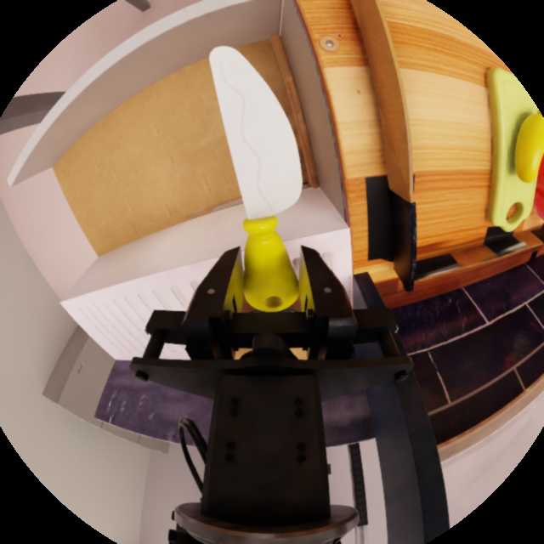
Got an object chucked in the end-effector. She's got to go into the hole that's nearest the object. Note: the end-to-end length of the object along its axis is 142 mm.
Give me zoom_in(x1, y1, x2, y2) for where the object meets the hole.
zoom_in(120, 100, 420, 400)
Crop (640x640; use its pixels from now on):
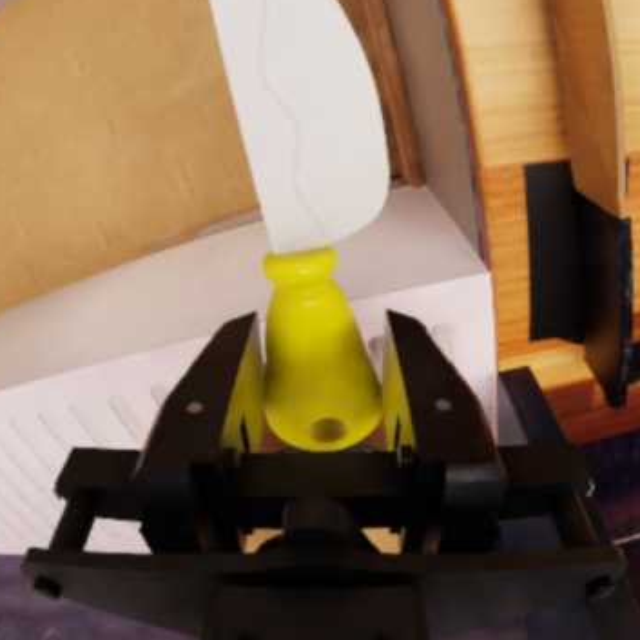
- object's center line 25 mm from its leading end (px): x=319, y=376
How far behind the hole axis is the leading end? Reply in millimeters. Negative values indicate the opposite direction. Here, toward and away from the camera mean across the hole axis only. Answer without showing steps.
6.4
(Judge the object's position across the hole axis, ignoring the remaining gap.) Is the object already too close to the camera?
No
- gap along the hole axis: 2.6 mm
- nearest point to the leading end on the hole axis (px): x=322, y=461
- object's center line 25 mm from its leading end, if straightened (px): x=325, y=377
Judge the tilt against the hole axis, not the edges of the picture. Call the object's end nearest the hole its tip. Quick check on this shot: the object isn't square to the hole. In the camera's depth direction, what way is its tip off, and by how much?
Toward the camera, 2°
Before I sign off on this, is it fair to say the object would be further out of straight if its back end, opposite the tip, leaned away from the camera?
Yes
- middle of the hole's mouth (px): x=322, y=467
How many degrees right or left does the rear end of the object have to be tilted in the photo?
4° right.
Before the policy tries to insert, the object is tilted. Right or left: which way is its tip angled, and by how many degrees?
Right, 4 degrees
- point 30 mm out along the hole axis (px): x=316, y=387
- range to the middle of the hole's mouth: 13.2 cm
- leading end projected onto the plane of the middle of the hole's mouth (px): x=330, y=450
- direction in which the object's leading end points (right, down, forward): [0.11, 0.81, 0.58]
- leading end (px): x=329, y=444
